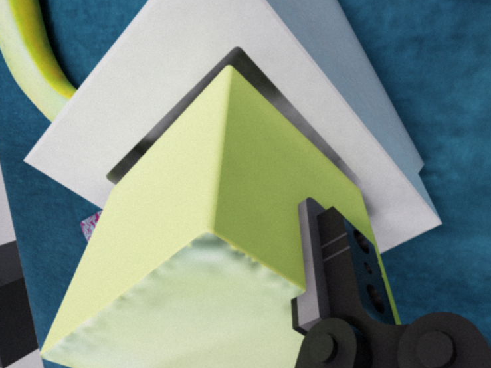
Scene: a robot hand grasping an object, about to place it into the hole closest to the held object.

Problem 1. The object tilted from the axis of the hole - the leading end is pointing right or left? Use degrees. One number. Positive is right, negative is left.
0
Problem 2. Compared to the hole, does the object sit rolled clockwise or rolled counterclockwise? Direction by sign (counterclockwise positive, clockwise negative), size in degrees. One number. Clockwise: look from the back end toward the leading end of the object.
3
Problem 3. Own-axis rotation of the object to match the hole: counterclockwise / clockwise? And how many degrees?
Clockwise, 3°
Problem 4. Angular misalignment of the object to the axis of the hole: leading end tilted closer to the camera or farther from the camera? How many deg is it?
0°
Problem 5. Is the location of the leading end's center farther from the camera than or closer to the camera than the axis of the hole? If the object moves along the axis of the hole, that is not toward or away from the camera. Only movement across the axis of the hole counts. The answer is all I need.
Farther
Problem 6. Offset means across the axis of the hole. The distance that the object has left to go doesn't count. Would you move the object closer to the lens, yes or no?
Yes
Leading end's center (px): [235, 189]
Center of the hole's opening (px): [236, 181]
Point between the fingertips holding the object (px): [234, 275]
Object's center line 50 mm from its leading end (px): [228, 296]
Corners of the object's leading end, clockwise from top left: [229, 61], [361, 189], [240, 267], [109, 188]
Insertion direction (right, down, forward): [0.00, -0.71, 0.70]
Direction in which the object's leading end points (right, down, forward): [0.00, -0.72, 0.70]
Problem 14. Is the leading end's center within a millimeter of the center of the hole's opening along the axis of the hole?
Yes
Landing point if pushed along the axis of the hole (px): [235, 188]
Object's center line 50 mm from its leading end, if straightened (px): [228, 295]
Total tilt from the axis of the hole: 0°
